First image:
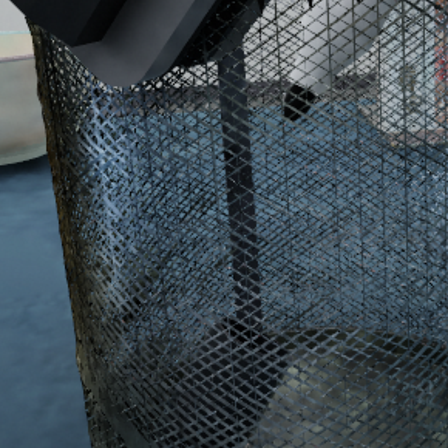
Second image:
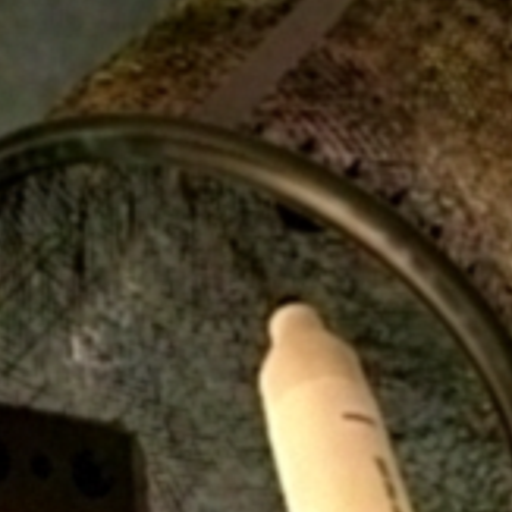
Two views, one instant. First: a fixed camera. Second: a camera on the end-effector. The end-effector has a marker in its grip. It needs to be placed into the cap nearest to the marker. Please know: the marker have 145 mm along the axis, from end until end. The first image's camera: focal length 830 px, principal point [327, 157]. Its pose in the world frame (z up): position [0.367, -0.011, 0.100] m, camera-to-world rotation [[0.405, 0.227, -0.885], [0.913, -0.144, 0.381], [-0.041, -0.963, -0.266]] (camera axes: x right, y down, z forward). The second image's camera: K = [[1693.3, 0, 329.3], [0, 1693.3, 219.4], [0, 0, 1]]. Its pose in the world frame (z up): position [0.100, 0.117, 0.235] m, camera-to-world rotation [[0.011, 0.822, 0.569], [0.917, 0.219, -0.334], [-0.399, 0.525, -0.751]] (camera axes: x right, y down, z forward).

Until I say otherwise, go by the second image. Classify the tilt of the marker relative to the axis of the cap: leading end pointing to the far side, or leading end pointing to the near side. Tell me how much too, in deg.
Far side, 1°

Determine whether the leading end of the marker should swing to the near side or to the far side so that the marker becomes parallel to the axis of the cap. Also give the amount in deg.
Near side, 1°

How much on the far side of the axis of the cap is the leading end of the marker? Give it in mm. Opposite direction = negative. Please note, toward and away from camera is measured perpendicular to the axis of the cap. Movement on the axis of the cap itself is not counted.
-9.6

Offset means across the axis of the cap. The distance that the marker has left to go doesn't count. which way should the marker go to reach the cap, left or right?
right

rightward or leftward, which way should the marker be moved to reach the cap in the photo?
rightward

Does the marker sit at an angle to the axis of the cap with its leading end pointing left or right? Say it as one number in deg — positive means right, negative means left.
-1

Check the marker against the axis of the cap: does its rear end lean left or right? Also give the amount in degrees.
Right, 1°

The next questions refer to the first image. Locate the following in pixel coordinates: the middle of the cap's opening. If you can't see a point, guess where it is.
[254, 338]

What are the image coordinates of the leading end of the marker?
[287, 121]

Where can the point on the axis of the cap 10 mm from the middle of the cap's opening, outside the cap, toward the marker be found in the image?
[283, 285]

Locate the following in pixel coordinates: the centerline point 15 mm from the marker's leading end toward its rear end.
[330, 42]

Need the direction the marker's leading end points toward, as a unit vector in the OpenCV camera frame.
[-0.48, 0.88, -0.02]

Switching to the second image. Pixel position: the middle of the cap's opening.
[316, 199]

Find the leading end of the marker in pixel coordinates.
[286, 297]

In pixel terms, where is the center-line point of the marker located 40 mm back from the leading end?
[345, 494]

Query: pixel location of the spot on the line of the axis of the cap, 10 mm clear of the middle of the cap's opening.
[327, 235]

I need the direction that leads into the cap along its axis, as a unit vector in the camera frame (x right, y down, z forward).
[-0.18, -0.56, 0.81]

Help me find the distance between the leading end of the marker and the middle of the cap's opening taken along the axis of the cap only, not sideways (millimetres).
34.2 mm

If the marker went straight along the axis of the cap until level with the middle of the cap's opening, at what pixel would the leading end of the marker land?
[251, 164]

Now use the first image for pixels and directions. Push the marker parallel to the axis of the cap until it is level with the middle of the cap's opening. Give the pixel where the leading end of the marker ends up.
[190, 300]
